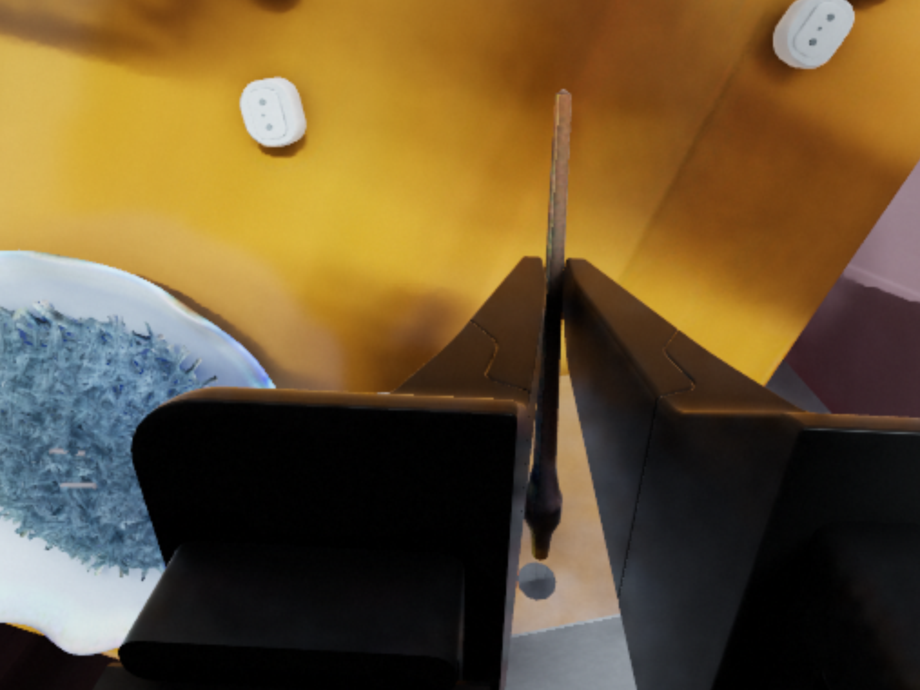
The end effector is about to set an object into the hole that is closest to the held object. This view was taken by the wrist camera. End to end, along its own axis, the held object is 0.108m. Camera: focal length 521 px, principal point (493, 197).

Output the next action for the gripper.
Tilt the object's back end 4.4° toward the viewer, pivoting on its leading end. Shift the object 2.2 mm away from the viewer. Then push it straight in.

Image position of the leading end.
(540, 553)

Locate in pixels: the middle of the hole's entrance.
(536, 580)

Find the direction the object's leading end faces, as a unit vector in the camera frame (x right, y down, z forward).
[-0.03, 0.98, 0.20]

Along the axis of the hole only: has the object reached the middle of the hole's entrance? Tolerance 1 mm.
no

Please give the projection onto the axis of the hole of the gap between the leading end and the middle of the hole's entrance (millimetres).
11.5

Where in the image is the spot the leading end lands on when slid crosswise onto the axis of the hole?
(539, 544)

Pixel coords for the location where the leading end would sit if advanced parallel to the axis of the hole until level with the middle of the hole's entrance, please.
(537, 589)
